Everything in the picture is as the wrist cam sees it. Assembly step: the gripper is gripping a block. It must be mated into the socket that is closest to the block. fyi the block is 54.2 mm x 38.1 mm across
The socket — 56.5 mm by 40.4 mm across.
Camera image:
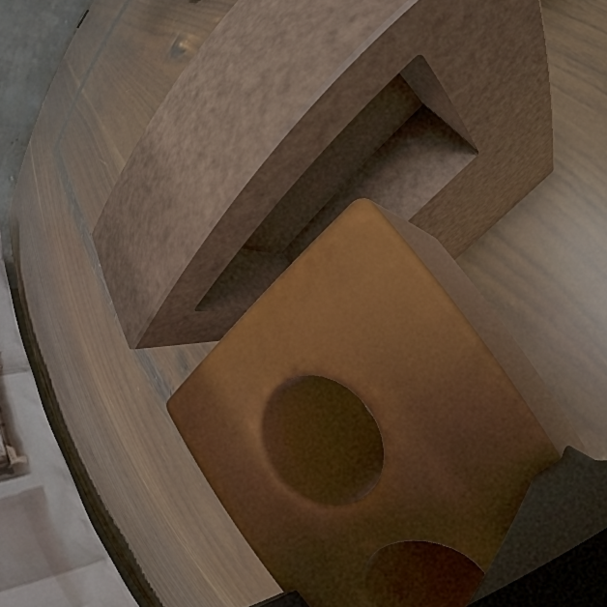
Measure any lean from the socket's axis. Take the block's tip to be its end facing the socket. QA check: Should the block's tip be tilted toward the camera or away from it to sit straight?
The tip should be tilted 4° away from the camera.
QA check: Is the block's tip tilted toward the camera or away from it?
The tip is tilted 4° toward the camera.
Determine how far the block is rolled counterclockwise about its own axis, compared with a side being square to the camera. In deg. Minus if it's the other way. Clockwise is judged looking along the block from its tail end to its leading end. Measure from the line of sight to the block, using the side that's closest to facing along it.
29
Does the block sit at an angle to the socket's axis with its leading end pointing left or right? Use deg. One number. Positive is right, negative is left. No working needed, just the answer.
0
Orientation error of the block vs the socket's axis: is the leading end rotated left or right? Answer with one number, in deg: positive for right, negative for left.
0
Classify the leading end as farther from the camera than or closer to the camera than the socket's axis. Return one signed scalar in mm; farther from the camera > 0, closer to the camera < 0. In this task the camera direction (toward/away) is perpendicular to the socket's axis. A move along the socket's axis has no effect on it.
4
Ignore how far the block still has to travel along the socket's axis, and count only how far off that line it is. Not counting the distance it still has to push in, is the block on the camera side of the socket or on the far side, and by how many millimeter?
On the far side, 4 mm.
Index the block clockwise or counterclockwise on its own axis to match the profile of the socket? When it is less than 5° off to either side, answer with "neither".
neither
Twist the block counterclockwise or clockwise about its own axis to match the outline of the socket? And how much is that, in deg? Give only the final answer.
1° counterclockwise
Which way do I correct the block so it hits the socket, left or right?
right
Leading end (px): (302, 313)
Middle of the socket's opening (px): (352, 217)
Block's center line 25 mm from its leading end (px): (376, 422)
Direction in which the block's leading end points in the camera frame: [-0.56, -0.80, 0.23]
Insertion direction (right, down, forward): [-0.54, -0.79, 0.29]
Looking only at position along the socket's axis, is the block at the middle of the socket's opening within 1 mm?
No
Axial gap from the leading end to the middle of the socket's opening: 9 mm
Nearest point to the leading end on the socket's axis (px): (378, 249)
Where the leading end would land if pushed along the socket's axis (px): (280, 281)
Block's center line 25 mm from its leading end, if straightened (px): (374, 423)
